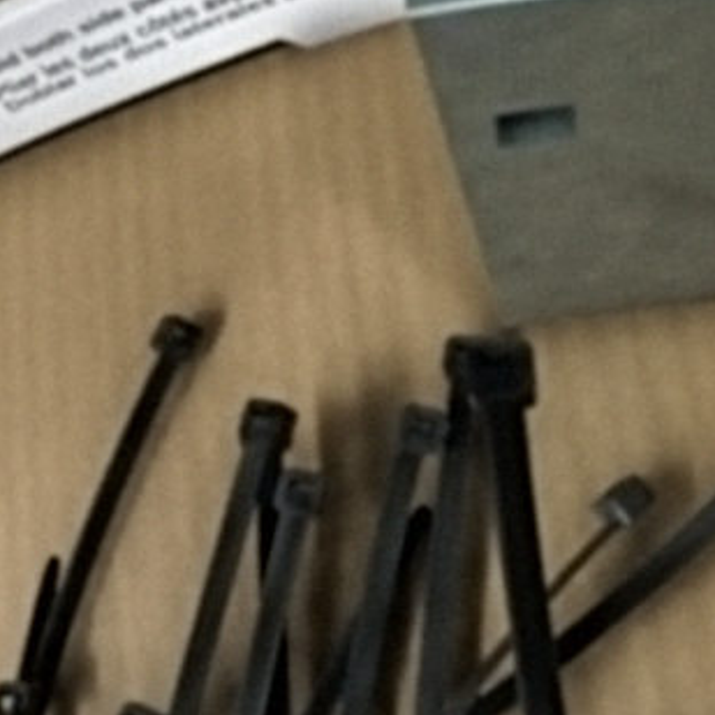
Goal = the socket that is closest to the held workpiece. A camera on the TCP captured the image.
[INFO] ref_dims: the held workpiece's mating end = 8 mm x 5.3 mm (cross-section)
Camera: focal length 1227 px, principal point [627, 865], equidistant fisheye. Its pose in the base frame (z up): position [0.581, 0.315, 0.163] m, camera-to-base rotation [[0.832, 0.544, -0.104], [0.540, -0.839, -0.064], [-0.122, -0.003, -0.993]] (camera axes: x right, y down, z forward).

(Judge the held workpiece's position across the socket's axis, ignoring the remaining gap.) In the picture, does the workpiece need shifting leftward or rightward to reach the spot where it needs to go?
It needs shifting rightward.
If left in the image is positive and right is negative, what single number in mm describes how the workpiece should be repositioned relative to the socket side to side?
-7.3 mm
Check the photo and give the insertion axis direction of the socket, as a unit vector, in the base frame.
[-0.64, 0.77, 0.00]
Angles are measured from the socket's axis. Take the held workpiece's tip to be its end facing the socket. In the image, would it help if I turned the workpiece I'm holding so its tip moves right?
Yes
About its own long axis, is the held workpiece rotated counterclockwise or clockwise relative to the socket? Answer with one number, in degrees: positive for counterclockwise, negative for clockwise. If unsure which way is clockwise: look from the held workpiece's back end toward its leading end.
-2
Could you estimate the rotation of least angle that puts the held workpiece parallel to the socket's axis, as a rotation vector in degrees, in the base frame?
[0, 0, -8]
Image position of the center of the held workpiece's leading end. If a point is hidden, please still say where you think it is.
[495, 345]
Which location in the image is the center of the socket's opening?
[535, 126]
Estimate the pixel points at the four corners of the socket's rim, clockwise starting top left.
[489, 115], [575, 103], [579, 137], [497, 149]
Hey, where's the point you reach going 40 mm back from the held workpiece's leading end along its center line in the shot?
[588, 684]
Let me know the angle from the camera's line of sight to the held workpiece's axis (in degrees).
63°
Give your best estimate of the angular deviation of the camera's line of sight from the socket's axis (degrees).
54°
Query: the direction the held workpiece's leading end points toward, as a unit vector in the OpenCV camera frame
[-0.26, -0.96, 0.03]
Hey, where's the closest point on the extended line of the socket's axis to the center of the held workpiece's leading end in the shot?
[561, 337]
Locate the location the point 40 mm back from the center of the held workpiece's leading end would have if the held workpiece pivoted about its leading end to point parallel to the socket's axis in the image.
[534, 696]
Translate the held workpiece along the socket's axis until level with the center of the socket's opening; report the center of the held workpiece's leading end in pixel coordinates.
[474, 134]
